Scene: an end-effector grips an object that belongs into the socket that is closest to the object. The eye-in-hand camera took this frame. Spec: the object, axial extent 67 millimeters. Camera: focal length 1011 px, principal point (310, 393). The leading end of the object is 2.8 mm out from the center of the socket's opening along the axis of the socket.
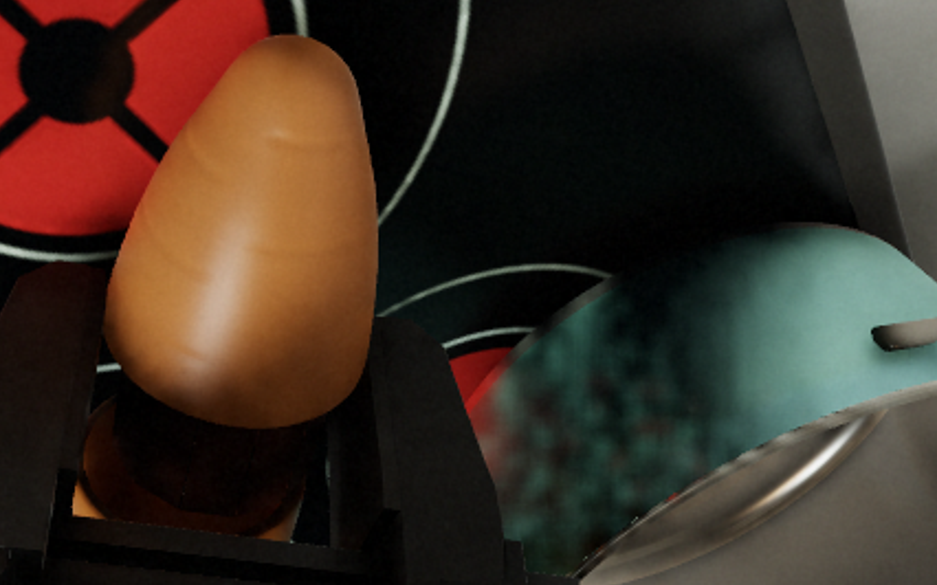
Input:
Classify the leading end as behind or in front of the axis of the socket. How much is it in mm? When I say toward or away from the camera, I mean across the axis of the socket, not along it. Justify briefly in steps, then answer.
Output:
Leading end at (212, 438), socket at (191, 456)
Gap along the axis ≈ 2.8 mm
Pushed straight in, it lands at (211, 450)
Its miss has a component of 8.1 px away from the viewer
Scale that way ≈ 4.6 px/mm
Offset = 8.1 / 4.6 = 1.8 mm
=> Behind, 1.8 mm
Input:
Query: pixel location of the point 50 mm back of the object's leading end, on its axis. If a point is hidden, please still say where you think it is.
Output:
(277, 168)
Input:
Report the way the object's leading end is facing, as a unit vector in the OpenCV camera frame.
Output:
[-0.23, 0.70, 0.67]
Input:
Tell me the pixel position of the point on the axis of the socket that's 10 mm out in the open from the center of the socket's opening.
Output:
(195, 412)
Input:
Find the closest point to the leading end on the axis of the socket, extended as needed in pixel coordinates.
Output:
(192, 444)
